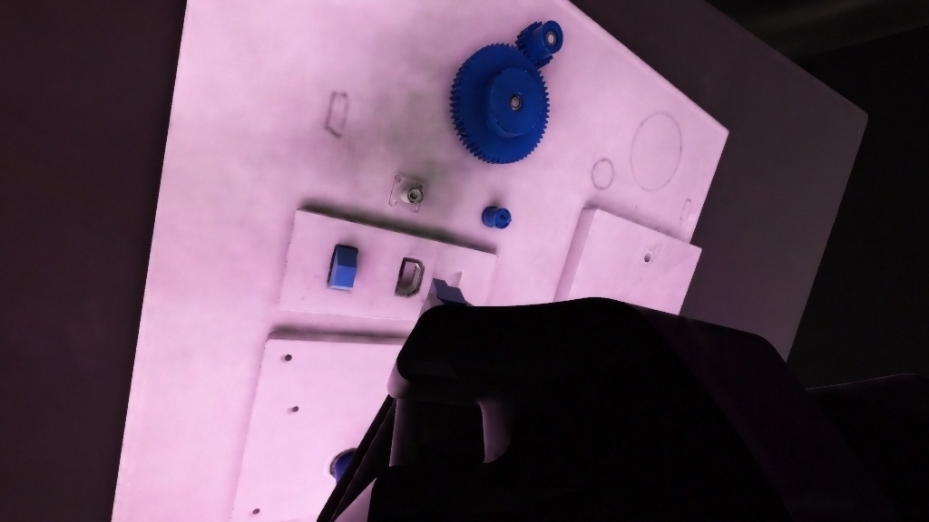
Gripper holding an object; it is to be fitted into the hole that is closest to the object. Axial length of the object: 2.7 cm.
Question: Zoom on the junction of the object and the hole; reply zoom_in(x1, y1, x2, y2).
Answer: zoom_in(390, 230, 500, 340)
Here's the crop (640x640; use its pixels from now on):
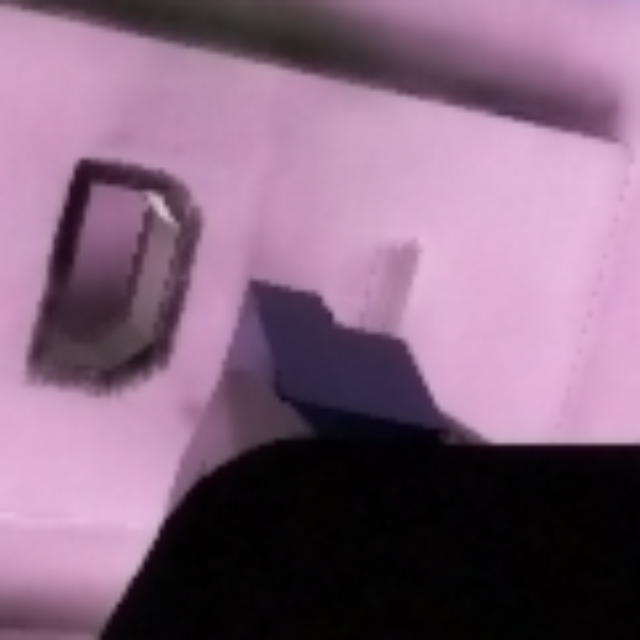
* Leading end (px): [273, 387]
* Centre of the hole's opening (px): [119, 281]
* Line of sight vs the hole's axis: 22.9 degrees
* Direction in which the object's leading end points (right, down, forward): [-0.21, -0.31, 0.93]
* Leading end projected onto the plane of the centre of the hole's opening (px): [145, 270]
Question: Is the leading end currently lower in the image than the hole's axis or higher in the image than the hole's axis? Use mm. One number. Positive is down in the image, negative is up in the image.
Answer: -0.7
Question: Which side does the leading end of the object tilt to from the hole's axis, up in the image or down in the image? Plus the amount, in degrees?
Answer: 4.1 degrees up
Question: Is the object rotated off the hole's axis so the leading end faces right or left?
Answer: Right
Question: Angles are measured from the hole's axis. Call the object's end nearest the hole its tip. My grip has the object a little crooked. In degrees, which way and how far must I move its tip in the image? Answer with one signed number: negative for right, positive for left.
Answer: 13.7°
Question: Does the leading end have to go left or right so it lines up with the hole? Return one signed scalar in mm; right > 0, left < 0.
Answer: -2.6
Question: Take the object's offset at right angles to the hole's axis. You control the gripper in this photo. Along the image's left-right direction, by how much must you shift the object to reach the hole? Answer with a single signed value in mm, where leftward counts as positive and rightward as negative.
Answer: +2.6 mm
